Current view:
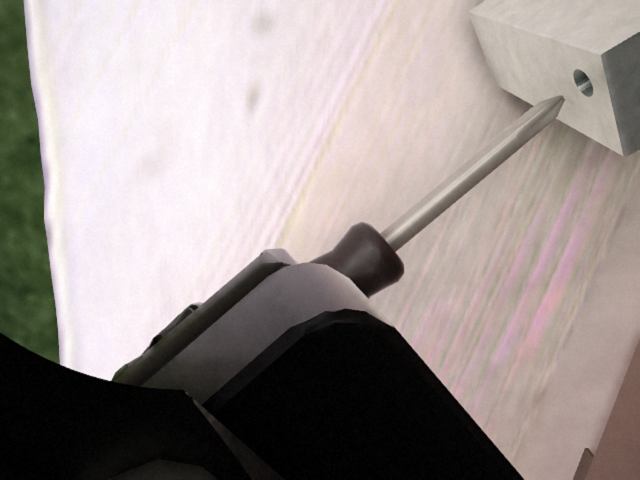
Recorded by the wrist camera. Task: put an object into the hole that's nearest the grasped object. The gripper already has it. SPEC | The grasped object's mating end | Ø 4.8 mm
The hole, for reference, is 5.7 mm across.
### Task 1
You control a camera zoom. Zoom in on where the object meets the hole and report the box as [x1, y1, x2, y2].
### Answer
[350, 0, 620, 270]
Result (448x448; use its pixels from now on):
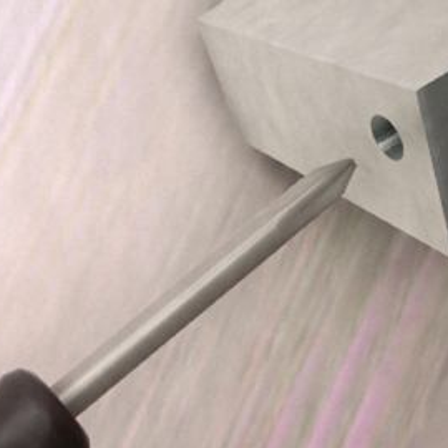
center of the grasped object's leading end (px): [353, 160]
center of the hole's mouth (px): [386, 137]
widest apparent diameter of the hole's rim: 51 px
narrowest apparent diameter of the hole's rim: 24 px
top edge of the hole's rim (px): [373, 115]
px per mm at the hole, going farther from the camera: 4.2
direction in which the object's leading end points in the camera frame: [0.77, -0.64, -0.02]
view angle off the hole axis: 67°
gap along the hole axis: 2.1 mm
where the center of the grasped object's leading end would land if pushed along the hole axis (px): [369, 151]
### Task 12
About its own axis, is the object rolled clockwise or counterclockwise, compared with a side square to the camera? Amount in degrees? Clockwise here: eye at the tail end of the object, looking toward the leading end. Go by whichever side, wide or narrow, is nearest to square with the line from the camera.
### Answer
30° clockwise
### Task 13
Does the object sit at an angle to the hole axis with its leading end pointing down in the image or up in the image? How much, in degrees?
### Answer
10° up
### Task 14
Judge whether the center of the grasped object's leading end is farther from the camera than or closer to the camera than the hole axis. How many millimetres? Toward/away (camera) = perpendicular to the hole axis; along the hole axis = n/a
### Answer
5.4 mm farther
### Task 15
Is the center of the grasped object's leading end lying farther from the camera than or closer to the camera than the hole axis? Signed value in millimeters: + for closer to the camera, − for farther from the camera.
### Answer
-5.4
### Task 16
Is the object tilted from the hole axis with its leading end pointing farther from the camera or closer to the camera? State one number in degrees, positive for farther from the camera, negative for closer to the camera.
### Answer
8
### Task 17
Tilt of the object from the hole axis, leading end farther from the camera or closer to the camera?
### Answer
farther
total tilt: 12°
